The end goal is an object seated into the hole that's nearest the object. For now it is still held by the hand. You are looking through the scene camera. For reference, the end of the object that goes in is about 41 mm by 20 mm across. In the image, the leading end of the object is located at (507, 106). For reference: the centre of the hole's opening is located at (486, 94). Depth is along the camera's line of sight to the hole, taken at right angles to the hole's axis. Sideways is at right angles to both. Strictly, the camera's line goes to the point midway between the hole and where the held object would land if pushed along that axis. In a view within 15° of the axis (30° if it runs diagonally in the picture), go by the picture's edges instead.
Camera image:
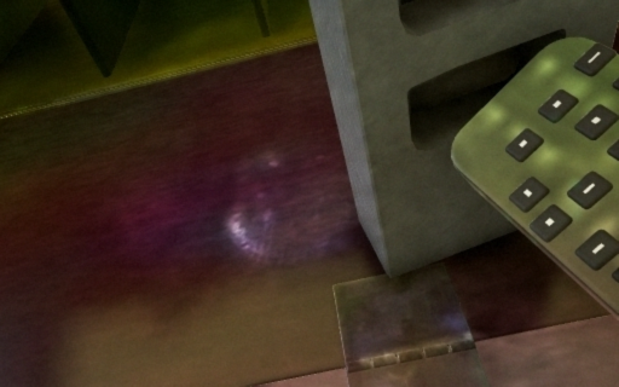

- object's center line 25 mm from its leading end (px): (588, 164)
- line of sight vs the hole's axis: 46°
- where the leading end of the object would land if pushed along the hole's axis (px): (485, 87)

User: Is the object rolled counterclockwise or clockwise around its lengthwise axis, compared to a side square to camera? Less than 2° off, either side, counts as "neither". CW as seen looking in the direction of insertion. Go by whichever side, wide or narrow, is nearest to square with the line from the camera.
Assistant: clockwise

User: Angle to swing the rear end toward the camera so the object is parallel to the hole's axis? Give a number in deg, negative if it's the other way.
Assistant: 12

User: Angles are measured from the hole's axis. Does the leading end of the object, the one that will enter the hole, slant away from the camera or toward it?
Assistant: toward

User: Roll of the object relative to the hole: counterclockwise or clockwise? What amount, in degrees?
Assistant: counterclockwise, 28°

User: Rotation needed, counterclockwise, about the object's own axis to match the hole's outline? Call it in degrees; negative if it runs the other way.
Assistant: -28

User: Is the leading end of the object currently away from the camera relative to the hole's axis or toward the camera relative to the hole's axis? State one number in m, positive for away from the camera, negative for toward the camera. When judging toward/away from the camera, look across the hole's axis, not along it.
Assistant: -0.002

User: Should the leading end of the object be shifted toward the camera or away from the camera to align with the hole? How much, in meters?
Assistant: away, 0.002 m
